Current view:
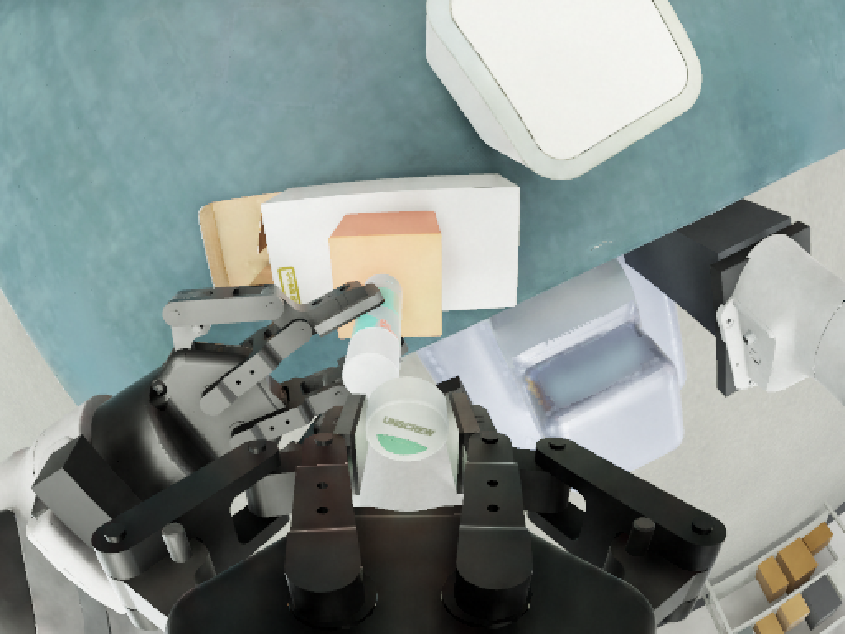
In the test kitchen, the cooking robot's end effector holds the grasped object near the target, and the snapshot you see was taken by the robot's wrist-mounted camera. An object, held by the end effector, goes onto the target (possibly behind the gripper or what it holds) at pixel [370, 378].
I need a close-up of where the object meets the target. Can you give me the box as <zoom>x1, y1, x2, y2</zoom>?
<zoom>290, 290, 500, 500</zoom>
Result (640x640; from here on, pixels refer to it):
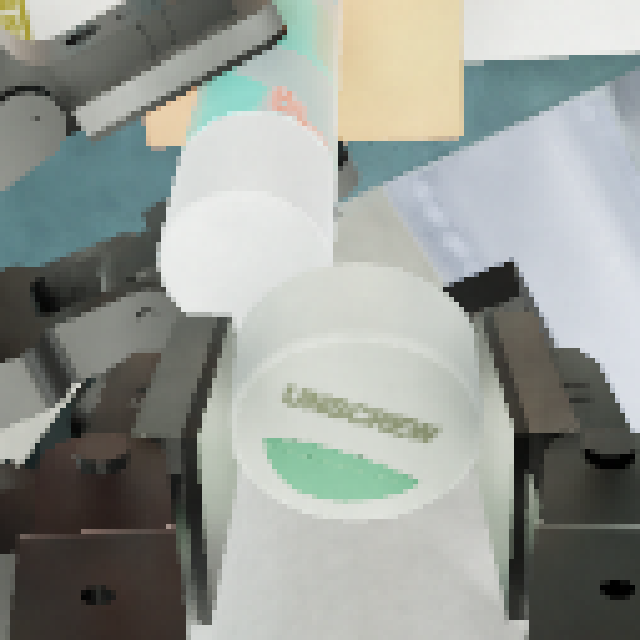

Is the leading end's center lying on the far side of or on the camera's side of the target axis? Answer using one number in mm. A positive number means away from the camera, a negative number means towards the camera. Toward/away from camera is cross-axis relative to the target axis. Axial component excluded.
0.9

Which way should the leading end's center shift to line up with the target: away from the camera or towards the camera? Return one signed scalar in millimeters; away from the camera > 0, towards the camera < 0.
-0.9

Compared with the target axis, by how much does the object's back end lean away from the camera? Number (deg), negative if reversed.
1

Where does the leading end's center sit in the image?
x=355, y=362

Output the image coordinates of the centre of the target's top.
x=244, y=268

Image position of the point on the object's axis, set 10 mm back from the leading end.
x=356, y=414

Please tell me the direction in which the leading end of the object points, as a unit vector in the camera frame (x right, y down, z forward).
[-0.04, -0.45, 0.89]

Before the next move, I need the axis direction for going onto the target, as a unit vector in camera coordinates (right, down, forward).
[-0.02, -0.44, 0.90]

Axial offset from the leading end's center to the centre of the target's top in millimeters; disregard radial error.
17.9 mm

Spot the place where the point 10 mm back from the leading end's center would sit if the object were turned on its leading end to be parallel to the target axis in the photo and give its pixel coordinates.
x=355, y=413

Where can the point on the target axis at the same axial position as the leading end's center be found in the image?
x=233, y=348

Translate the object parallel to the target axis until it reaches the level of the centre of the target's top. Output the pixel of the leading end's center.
x=356, y=282
